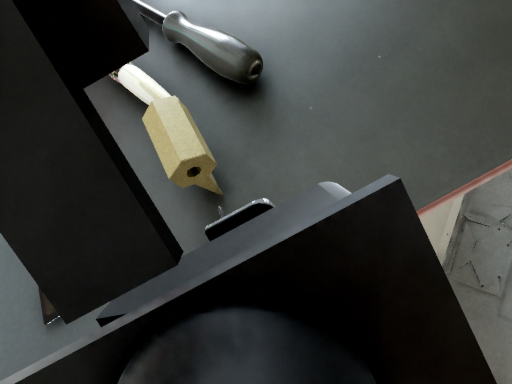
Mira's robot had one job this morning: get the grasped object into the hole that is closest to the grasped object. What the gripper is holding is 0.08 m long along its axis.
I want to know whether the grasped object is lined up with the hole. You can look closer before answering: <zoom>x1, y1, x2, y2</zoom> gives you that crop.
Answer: <zoom>150, 150, 250, 250</zoom>
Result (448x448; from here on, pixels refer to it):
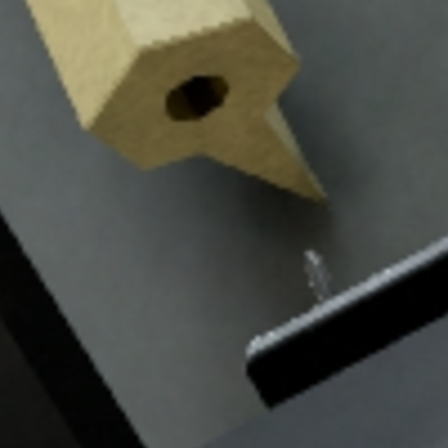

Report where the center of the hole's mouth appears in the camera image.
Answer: [196, 98]

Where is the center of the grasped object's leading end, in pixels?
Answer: [308, 251]

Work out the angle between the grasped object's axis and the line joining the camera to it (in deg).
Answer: 57 degrees

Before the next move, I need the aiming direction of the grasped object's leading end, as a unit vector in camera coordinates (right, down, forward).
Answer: [-0.40, -0.74, 0.54]

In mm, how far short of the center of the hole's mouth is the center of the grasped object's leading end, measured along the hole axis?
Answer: 20 mm

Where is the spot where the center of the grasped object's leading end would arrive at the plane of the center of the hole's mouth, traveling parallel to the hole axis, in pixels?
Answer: [241, 118]

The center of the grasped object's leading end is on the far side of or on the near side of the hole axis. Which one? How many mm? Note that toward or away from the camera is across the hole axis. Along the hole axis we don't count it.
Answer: far side, 8 mm

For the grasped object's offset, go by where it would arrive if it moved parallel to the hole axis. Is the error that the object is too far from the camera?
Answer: Yes

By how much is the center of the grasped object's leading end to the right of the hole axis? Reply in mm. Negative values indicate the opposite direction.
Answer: 4

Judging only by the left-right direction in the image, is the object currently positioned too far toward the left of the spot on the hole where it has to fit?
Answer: No

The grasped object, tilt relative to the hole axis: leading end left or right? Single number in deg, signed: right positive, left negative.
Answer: 2
